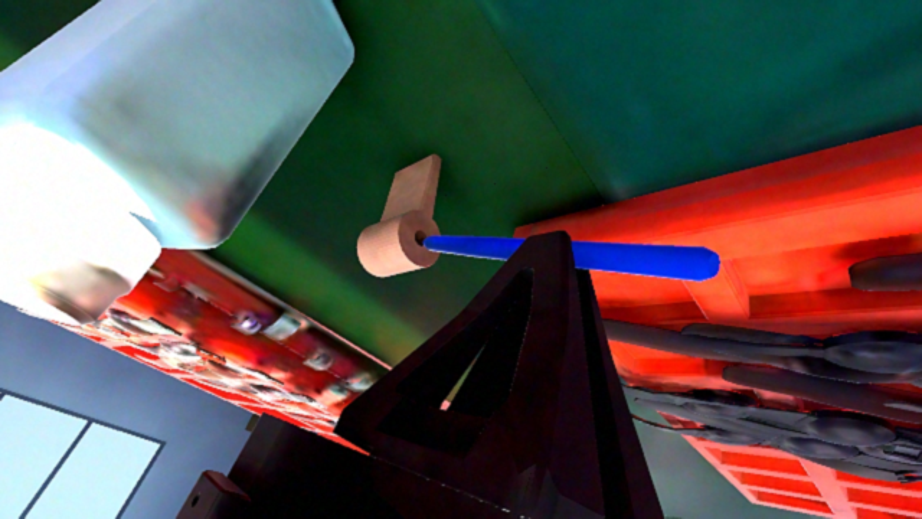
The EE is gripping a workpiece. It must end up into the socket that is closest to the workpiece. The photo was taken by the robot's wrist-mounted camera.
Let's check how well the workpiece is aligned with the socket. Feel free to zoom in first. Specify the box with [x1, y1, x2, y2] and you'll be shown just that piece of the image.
[380, 180, 530, 330]
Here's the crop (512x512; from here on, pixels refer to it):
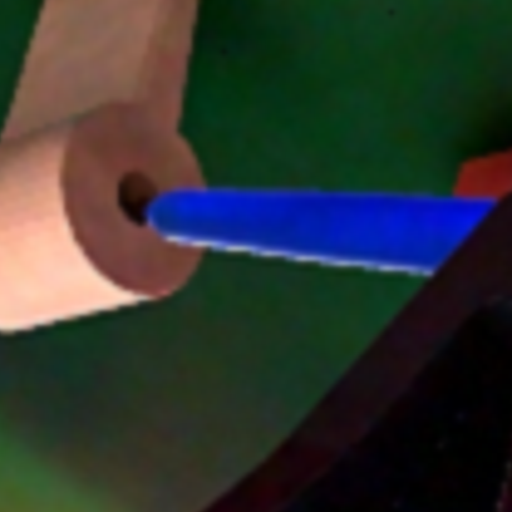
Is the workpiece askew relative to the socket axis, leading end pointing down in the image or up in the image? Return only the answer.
up
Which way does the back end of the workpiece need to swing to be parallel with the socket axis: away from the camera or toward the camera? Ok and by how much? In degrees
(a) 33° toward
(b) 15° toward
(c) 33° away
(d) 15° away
d
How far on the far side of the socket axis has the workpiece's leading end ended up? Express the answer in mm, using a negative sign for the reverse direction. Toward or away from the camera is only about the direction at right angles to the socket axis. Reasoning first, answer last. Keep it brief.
Leading end at x=156, y=213, socket at x=138, y=198
Gap along the axis ≈ 3.1 mm
Pushed straight in, it lands at x=140, y=218
Its miss has a component of 3.9 px toward the camera
Scale that way ≈ 5.42 px/mm
Offset = 3.9 / 5.42 = 0.7 mm
Answer: -0.7
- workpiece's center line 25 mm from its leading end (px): x=264, y=221
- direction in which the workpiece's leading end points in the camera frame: [-0.58, -0.07, 0.81]
